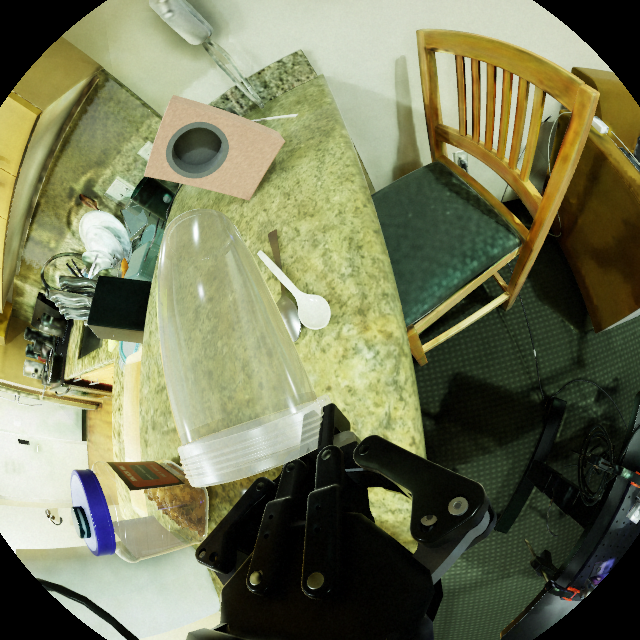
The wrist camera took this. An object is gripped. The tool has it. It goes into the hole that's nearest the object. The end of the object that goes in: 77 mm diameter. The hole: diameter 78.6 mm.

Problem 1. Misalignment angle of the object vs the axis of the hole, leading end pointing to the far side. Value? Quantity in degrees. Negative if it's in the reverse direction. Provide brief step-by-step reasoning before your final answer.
Leading end at (198, 235)
50 mm back along its center line: (207, 279)
If it were straight, that would be at (201, 276)
The difference has a component of 4.6 px to the far side
At about 0.86 px/mm, that's 4.6 / 0.86 = 5.3 mm
Its tail end leans asin(5.3 / 50) = 6° that way, so its leading end points to the near side
So: -6
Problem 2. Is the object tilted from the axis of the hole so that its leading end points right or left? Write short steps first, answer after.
Leading end at (198, 235)
50 mm back along its center line: (207, 279)
If it were straight, that would be at (201, 276)
The difference has a component of 5.3 px right
At about 1.25 px/mm, that's 5.3 / 1.25 = 4.2 mm
Its tail end leans asin(4.2 / 50) = 5° that way, so its leading end points left
So: left
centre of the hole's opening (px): (197, 151)
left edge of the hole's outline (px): (171, 153)
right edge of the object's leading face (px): (232, 230)
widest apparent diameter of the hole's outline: 52 px
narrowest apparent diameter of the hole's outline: 45 px
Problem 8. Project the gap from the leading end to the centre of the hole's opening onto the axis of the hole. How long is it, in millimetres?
Hard to tell from this far: probably 188 to 233 mm. A closer look would settle it.
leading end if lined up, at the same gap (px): (198, 238)
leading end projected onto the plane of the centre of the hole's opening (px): (197, 148)
